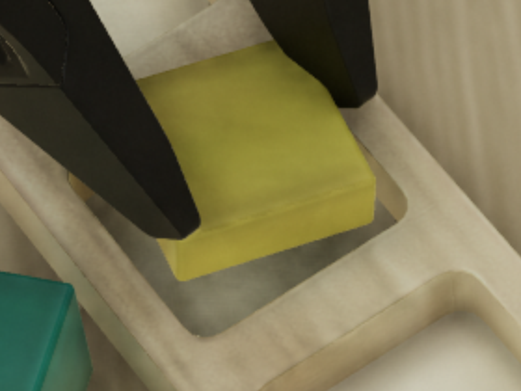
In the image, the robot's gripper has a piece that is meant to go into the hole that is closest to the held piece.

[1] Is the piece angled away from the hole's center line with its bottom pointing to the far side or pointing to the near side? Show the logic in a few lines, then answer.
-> If it were straight, the piece would be seen about 34° from end-on
It's seen about 39° from end-on
Its tail end leans 39 - 34 = 5° to the far side, so its bottom points to the near side
Answer: near side
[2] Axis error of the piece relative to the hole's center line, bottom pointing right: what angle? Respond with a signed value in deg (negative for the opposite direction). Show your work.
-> Bottom at (238, 178)
10 mm back along its center line: (239, 136)
If it were straight, that would be at (231, 141)
The difference has a component of 8.2 px right
At about 6.73 px/mm, that's 8.2 / 6.73 = 1.2 mm
Its tail end leans asin(1.2 / 10) = 7° that way, so its bottom points left
Answer: -7
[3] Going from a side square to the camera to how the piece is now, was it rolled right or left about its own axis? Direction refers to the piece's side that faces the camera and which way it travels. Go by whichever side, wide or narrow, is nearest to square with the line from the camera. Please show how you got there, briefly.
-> Across its bottom, its midline runs from (139, 208) to (335, 149)
Square to the camera, that would run from (132, 176) to (343, 181)
So it's rolled about 23° right
Answer: right
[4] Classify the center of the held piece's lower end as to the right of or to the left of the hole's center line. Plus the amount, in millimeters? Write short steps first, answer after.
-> Bottom at (238, 178), hole at (237, 188)
Gap along the axis ≈ 3.6 mm
Pushed straight in, it lands at (240, 191)
Its miss has a component of 2.8 px right
Scale that way ≈ 6.62 px/mm
Offset = 2.8 / 6.62 = 0.4 mm
Answer: 0.4 mm right
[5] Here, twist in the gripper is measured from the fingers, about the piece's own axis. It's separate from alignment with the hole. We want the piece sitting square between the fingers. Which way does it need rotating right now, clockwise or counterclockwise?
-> It needs rotating counterclockwise, by 22°.
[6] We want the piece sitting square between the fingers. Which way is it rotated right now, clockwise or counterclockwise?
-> Right now it's rotated clockwise, by 22°.
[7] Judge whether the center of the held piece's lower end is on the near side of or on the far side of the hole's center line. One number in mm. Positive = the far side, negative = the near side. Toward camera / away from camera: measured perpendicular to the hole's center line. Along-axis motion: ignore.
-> -0.6
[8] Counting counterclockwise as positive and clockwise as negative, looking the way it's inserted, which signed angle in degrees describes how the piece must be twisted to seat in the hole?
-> 12°
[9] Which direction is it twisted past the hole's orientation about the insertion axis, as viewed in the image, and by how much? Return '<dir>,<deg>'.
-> clockwise,12
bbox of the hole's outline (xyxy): [56, 39, 419, 346]
